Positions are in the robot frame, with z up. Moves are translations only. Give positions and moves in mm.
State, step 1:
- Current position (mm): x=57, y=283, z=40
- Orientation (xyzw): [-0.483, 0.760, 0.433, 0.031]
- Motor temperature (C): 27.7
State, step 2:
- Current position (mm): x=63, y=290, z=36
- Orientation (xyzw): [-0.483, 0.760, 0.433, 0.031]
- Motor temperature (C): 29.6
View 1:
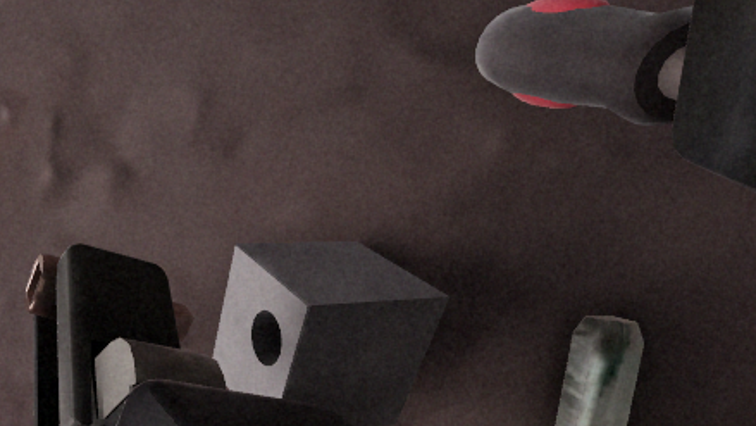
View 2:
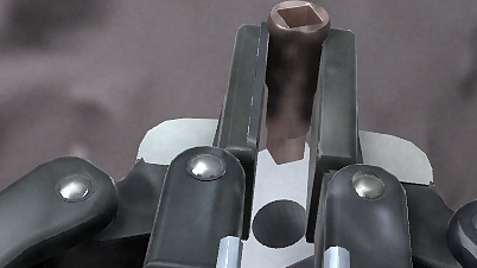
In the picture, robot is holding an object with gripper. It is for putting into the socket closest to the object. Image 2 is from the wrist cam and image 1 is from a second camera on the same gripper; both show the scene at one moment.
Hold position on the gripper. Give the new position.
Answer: x=63, y=290, z=36
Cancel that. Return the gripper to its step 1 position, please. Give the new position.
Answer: x=57, y=283, z=40
